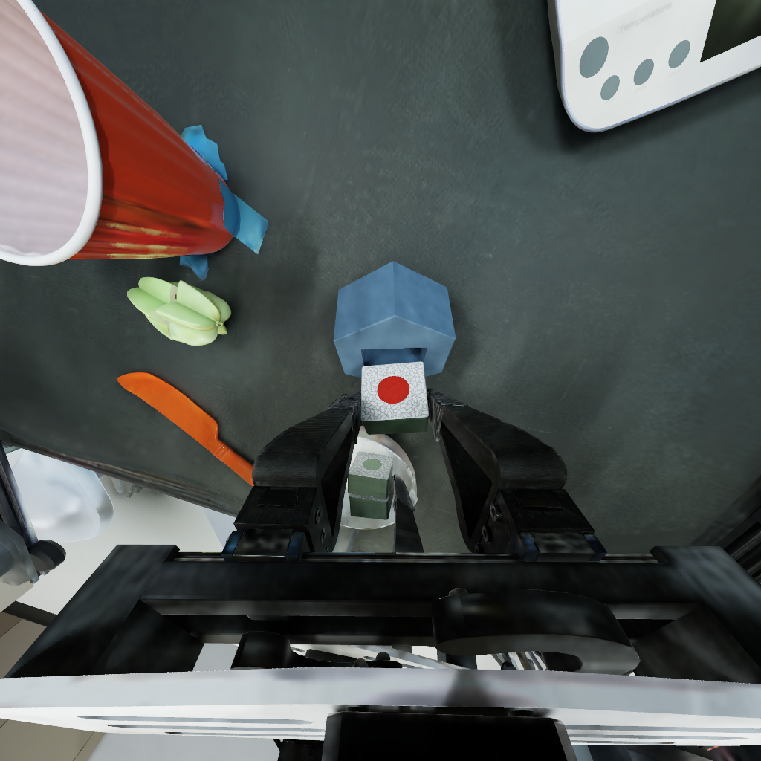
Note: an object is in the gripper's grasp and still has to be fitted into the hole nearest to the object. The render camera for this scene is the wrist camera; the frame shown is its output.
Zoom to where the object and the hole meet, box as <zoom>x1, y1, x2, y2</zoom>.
<zoom>310, 310, 450, 450</zoom>
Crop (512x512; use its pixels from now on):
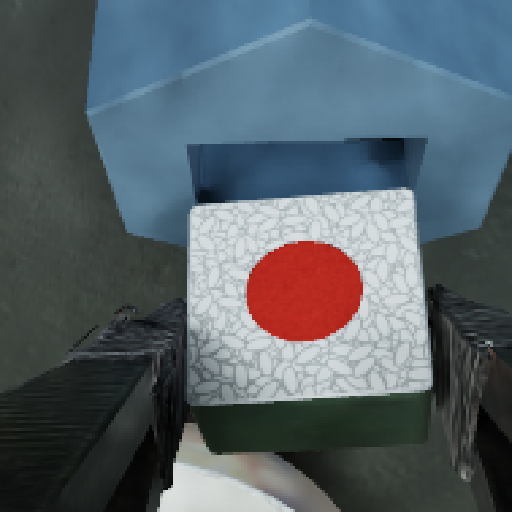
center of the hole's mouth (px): (304, 178)
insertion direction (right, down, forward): [0.00, -0.89, 0.45]
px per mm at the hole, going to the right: 5.7
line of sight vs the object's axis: 55 degrees

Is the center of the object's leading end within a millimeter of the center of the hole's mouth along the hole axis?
no
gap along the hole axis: 0.8 cm
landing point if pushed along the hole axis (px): (303, 193)
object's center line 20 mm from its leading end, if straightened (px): (307, 337)

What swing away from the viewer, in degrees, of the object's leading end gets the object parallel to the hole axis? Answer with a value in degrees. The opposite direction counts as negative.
-7

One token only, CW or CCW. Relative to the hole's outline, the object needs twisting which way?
CW

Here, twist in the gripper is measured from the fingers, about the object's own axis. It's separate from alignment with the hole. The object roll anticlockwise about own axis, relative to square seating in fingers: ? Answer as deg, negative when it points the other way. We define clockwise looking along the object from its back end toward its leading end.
6

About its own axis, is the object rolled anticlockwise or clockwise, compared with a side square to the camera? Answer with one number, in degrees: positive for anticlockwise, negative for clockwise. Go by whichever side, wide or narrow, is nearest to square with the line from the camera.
3

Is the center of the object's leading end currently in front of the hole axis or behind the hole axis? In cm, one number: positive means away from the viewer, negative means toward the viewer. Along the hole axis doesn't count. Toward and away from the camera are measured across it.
0.5

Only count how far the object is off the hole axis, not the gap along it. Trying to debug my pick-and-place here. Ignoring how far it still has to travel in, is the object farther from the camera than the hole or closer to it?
Farther
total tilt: 7 degrees
